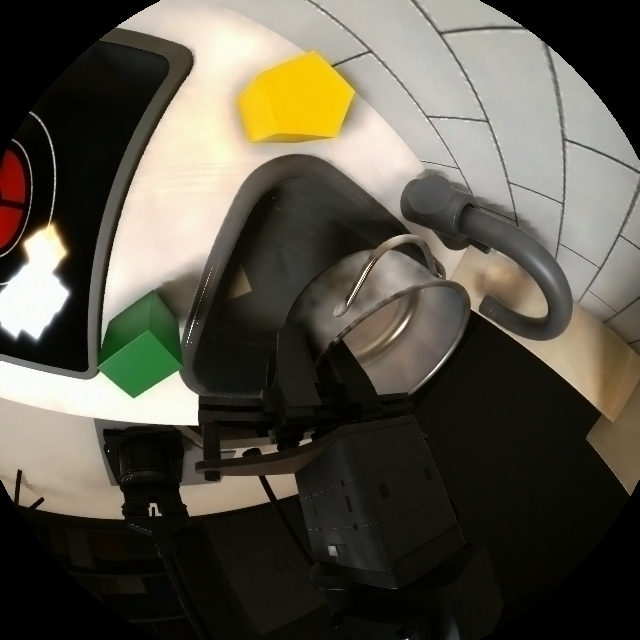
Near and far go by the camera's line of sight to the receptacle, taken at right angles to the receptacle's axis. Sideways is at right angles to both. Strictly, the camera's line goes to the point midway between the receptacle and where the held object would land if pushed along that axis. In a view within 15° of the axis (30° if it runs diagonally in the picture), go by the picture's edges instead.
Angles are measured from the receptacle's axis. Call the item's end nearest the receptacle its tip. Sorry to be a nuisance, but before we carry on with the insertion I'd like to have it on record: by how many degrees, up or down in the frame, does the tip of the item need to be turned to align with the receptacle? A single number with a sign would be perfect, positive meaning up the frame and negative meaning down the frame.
-8°
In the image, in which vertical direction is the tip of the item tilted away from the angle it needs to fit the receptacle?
Up
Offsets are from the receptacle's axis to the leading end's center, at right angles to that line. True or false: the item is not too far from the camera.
True
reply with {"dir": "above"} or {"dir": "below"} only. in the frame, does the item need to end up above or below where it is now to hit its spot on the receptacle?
{"dir": "below"}
